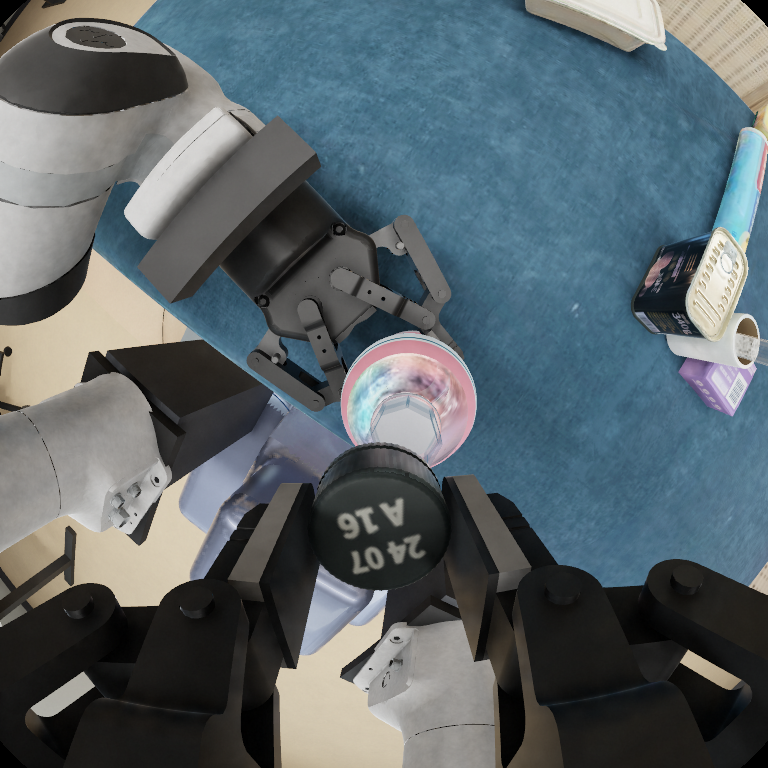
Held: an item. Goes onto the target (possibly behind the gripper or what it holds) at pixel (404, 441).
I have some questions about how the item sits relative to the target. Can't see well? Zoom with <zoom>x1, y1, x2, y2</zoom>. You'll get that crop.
<zoom>250, 340, 500, 590</zoom>
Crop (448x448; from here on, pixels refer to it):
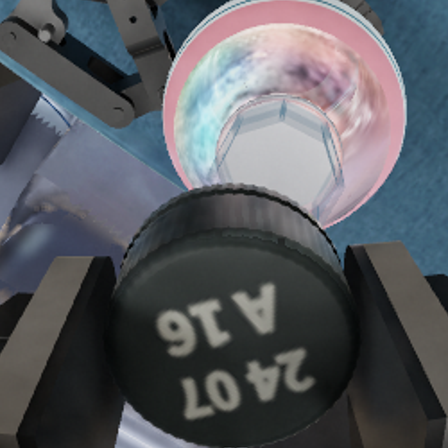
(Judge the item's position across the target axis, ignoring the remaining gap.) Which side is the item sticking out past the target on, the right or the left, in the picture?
left
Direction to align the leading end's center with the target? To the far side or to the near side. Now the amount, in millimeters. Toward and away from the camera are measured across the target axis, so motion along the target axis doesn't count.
5 mm to the near side
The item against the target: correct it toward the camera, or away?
toward the camera
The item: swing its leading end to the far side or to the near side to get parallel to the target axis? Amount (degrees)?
4.4° to the near side
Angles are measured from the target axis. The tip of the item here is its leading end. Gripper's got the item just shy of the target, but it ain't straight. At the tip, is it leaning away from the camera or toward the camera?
Away
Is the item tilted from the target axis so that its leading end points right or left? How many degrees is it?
6.0° left
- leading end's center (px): [231, 288]
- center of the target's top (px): [276, 181]
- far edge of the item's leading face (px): [215, 379]
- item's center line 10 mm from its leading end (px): [231, 320]
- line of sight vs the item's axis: 24.5°
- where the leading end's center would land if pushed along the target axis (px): [250, 204]
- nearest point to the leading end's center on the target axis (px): [265, 259]
